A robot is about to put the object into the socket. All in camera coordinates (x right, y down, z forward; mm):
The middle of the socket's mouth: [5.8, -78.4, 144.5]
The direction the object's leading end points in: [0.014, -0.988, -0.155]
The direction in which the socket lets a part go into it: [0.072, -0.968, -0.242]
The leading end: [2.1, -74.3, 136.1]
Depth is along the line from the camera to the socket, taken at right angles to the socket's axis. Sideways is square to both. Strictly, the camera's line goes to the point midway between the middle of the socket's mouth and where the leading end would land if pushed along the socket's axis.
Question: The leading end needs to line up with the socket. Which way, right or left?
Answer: right

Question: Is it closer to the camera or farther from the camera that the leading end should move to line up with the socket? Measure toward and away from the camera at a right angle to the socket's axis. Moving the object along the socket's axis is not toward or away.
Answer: farther

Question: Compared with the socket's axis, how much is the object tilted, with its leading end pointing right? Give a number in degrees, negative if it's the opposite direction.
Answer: -3

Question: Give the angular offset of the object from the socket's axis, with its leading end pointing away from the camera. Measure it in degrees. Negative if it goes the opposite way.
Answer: +5
